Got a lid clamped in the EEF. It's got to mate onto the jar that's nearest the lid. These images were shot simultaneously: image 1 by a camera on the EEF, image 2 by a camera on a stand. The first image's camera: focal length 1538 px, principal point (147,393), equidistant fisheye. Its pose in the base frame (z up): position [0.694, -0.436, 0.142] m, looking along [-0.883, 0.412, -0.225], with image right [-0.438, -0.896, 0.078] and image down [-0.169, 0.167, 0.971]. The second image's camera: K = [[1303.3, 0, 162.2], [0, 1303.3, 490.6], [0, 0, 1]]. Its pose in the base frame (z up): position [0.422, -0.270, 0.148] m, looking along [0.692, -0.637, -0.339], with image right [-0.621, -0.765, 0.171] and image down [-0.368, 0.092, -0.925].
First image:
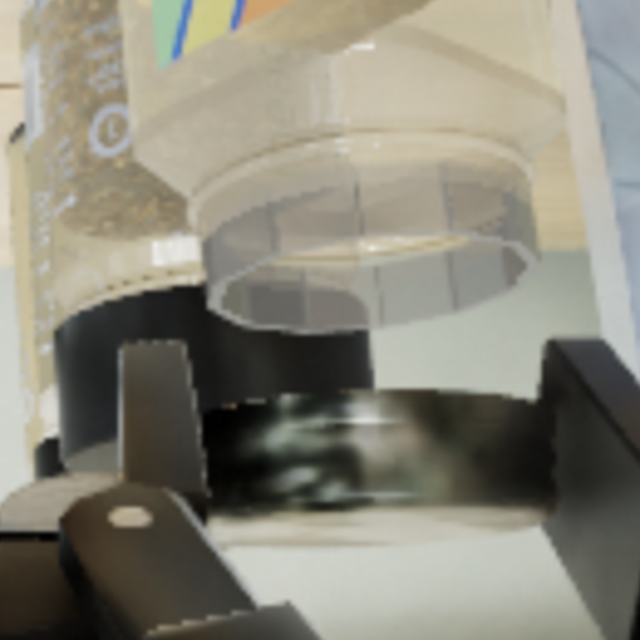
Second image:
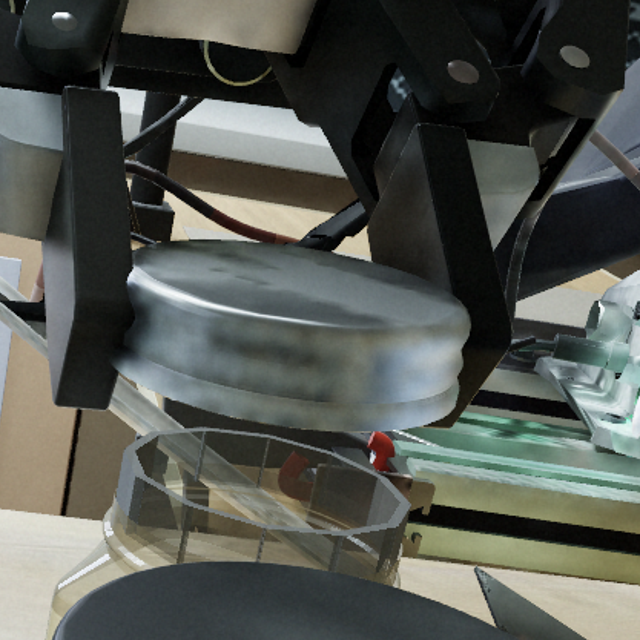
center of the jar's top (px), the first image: (373,286)
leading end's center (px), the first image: (361,427)
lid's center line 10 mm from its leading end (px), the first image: (365,515)
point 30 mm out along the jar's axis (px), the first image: (402,550)
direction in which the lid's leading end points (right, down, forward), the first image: [-0.02, -0.98, 0.20]
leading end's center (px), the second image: (278,369)
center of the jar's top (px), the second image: (266,476)
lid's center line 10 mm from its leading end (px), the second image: (291,291)
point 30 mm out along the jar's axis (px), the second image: (314,251)
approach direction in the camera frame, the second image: [-0.17, 0.93, 0.34]
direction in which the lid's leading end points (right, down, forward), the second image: [-0.12, 0.92, 0.38]
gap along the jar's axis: 15 mm
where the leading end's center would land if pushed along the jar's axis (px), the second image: (254,483)
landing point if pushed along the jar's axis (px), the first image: (347,296)
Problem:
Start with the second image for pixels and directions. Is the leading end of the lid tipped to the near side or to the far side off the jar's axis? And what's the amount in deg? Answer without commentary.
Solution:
far side, 3°
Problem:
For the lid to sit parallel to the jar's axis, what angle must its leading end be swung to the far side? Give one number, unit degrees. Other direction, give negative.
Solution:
-3
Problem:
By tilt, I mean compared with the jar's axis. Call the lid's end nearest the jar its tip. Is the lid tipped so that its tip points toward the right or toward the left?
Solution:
Its tip points toward the right.
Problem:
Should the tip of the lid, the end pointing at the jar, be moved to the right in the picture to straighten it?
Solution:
No
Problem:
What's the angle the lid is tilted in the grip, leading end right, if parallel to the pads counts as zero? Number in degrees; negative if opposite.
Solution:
0
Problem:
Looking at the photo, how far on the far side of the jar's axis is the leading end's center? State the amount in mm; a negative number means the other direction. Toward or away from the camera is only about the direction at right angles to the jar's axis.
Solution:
-4
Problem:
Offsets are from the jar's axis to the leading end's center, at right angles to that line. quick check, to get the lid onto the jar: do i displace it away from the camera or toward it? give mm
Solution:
away from the camera, 4 mm
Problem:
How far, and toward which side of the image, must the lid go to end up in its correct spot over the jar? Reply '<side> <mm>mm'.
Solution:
right 1mm
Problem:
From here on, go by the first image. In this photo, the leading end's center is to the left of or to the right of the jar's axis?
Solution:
left
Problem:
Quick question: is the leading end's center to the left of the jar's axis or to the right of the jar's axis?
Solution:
left
